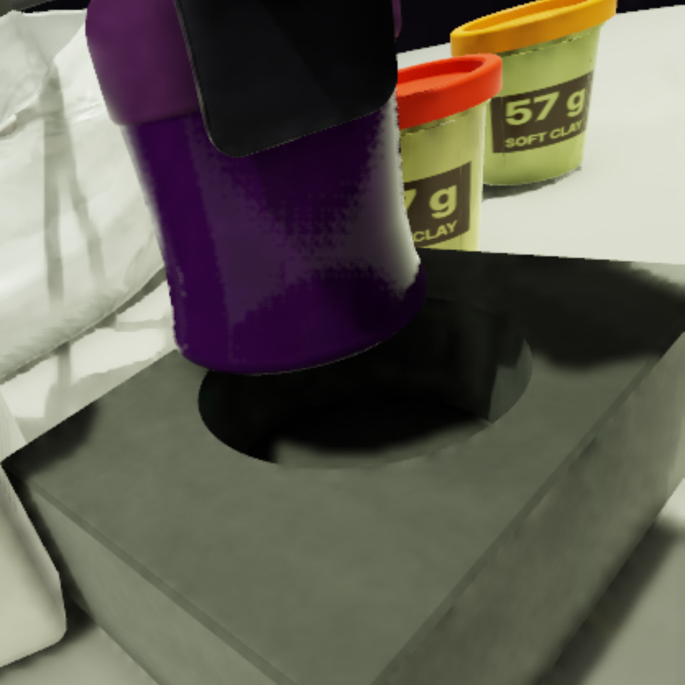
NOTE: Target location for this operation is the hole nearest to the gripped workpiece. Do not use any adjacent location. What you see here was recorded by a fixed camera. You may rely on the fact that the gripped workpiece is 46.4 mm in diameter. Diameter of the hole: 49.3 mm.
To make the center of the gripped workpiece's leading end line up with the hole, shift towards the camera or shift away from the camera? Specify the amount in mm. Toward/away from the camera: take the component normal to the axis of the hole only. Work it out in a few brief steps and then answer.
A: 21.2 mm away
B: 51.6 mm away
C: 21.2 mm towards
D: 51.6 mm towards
Bottom at (293, 311), hole at (349, 367)
Gap along the axis ≈ 1.5 mm
Pushed straight in, it lands at (295, 319)
Its miss has a component of 57.3 px away from the camera
Scale that way ≈ 2.7 px/mm
Offset = 57.3 / 2.7 = 21.2 mm
Answer: C
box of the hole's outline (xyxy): [198, 296, 532, 468]
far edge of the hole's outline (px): (334, 303)
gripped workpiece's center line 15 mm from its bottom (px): (278, 235)
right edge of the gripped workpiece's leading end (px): (425, 284)
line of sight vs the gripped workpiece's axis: 65°
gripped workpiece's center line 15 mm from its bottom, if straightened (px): (278, 235)
